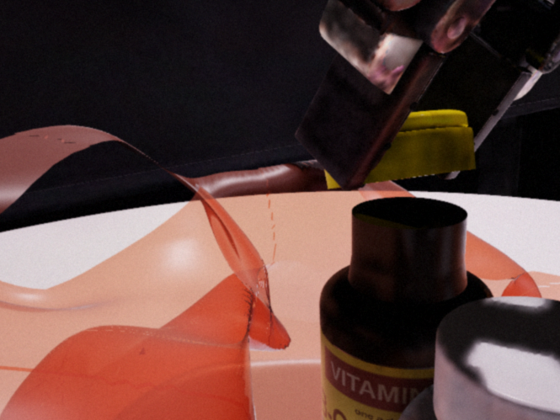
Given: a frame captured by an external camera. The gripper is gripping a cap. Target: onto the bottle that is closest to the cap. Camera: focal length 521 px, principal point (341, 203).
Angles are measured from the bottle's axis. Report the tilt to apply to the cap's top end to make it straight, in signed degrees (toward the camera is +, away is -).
+13°
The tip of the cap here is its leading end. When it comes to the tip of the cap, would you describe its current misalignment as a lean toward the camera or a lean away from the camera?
Toward
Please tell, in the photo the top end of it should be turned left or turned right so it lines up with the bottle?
right
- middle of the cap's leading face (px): (400, 179)
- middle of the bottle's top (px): (408, 211)
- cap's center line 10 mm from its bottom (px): (395, 142)
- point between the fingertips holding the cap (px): (381, 162)
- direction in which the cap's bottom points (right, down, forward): [0.14, 0.99, 0.03]
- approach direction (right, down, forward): [0.01, 0.96, 0.27]
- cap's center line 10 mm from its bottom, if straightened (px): (401, 142)
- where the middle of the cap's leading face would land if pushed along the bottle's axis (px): (399, 210)
